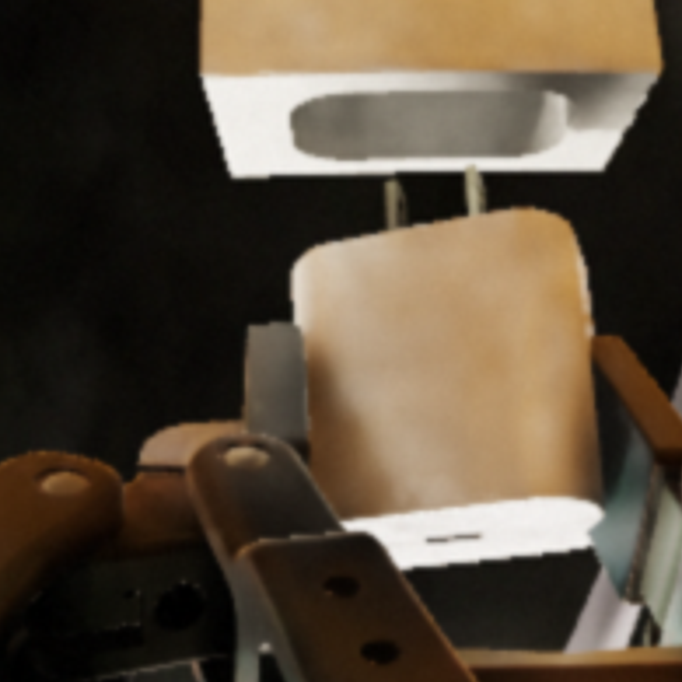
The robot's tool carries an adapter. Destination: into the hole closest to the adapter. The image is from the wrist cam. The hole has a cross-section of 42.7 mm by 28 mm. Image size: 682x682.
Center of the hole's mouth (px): (431, 127)
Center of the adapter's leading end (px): (434, 178)
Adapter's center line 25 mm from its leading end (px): (444, 322)
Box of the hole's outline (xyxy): [290, 89, 575, 160]
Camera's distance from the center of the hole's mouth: 18.0 cm
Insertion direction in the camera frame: [-0.01, -0.99, 0.15]
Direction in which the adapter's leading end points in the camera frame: [0.01, -0.93, 0.38]
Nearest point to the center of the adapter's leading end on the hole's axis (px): (433, 163)
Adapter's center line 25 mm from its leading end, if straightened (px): (441, 335)
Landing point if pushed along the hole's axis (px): (432, 142)
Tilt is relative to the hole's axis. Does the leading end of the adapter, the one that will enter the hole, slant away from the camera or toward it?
away
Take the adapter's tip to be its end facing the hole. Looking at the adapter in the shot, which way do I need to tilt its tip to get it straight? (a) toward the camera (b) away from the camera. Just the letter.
a
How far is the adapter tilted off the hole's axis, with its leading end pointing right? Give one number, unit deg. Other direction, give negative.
-1.0
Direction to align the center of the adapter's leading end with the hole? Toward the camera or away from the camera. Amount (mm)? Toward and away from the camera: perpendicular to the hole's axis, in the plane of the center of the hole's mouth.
Toward, 6 mm
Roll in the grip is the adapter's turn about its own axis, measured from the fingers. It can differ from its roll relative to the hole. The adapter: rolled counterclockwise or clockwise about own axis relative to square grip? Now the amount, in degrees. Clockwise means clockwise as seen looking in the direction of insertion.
Counterclockwise, 25.4 degrees
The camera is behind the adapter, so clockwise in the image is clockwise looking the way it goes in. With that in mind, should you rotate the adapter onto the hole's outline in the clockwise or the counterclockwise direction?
Rotate it in the clockwise direction.
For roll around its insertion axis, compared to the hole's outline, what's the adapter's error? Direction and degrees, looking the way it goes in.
Counterclockwise 19.0°
